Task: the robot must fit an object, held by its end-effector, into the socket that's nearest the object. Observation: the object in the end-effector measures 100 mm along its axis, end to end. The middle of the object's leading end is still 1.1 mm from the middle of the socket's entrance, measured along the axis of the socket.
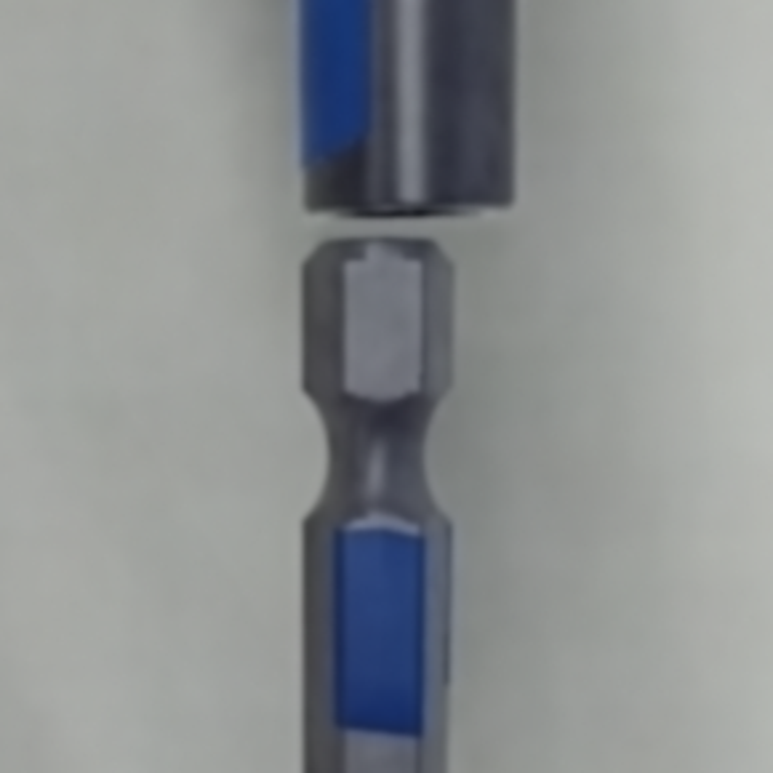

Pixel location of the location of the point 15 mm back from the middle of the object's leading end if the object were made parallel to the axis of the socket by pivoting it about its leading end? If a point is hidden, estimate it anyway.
(378, 567)
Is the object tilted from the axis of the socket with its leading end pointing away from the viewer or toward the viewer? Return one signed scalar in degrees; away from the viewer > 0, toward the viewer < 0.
1.3
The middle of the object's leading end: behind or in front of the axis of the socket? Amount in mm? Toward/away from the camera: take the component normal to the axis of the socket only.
Unclear from this view: probably between 17.0 mm in front and 2.0 mm behind. I'd look again from closer, or from another side.
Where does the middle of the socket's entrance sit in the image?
(408, 214)
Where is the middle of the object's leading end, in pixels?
(377, 239)
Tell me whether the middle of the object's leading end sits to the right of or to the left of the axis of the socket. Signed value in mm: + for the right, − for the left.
-1.4
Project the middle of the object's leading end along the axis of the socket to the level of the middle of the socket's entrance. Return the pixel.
(377, 213)
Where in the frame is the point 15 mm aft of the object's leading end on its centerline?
(376, 568)
